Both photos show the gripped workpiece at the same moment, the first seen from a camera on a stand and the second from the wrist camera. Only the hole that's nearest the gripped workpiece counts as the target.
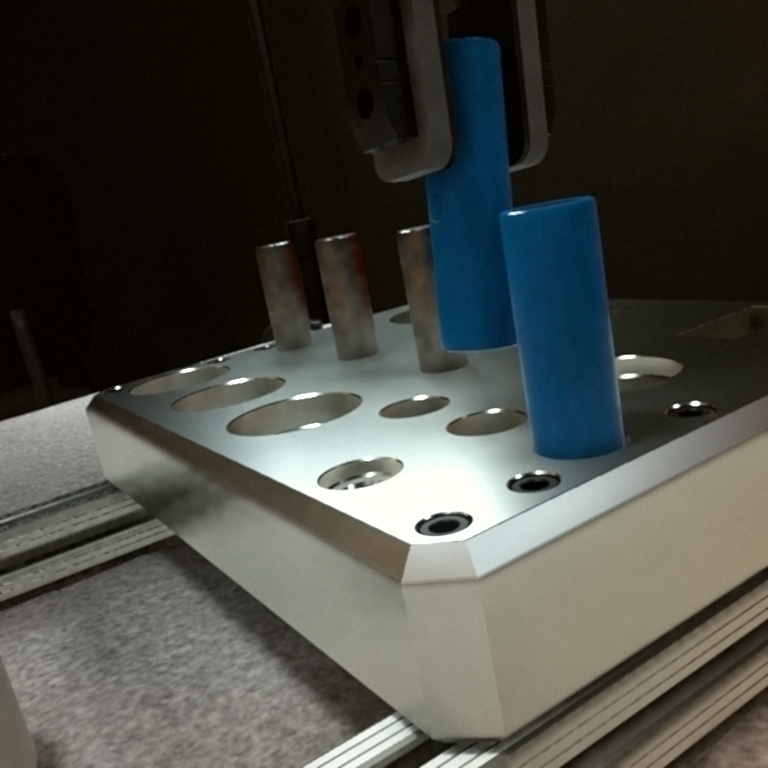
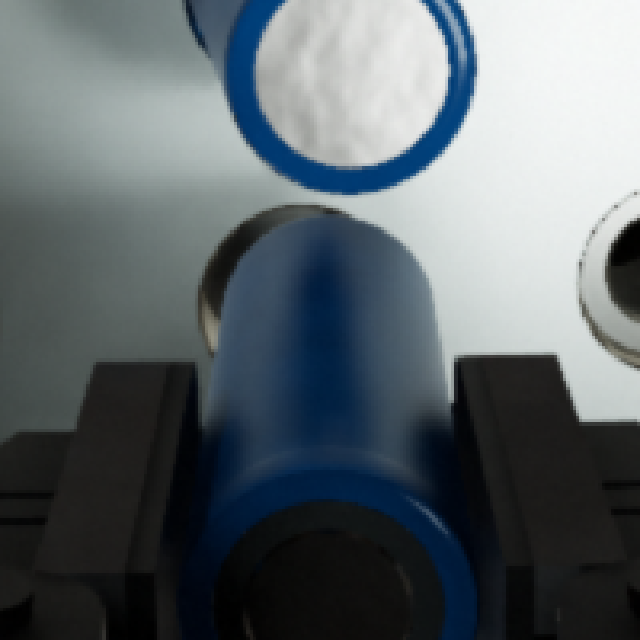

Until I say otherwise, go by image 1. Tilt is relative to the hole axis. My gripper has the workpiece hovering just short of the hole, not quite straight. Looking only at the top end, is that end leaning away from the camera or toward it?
Away from the camera.

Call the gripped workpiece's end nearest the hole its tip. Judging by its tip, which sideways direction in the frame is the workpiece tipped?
Left

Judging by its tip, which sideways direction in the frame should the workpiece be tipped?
Right

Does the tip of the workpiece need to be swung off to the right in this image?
Yes.

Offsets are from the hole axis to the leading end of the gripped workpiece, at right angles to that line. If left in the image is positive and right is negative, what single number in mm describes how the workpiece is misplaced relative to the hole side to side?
-1.9 mm

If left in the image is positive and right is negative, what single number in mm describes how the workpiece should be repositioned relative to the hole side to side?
+1.9 mm

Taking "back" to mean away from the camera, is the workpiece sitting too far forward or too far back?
too far forward

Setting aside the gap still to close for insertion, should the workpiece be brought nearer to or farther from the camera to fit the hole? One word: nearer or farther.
farther
